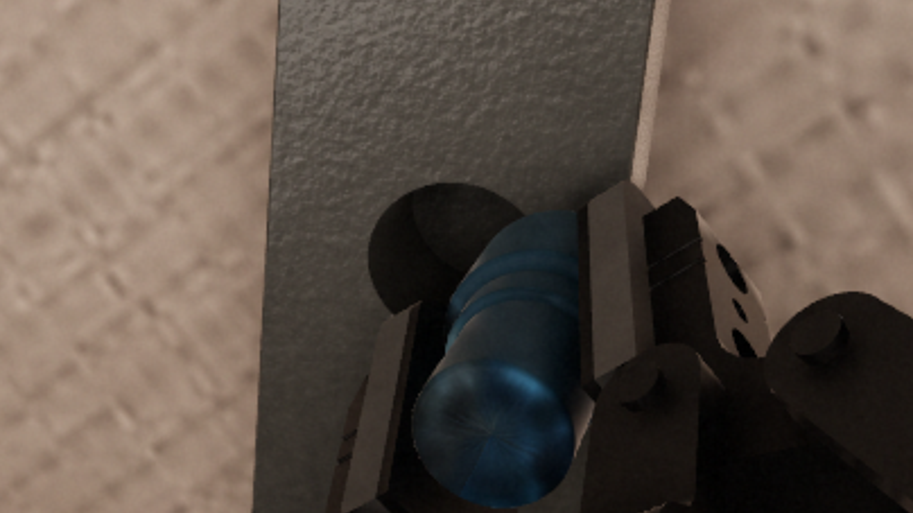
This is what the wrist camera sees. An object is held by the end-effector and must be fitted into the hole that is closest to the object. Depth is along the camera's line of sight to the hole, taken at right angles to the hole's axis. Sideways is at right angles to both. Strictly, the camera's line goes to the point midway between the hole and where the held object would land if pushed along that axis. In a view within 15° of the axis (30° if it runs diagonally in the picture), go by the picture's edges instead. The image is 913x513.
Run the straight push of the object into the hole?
No. Move the object 15 mm to the left and 9 mm away from the viewer. Then push it straight in.
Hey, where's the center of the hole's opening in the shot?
(457, 265)
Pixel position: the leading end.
(567, 293)
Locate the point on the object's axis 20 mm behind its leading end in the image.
(539, 354)
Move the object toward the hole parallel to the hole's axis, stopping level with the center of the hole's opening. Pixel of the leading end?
(579, 261)
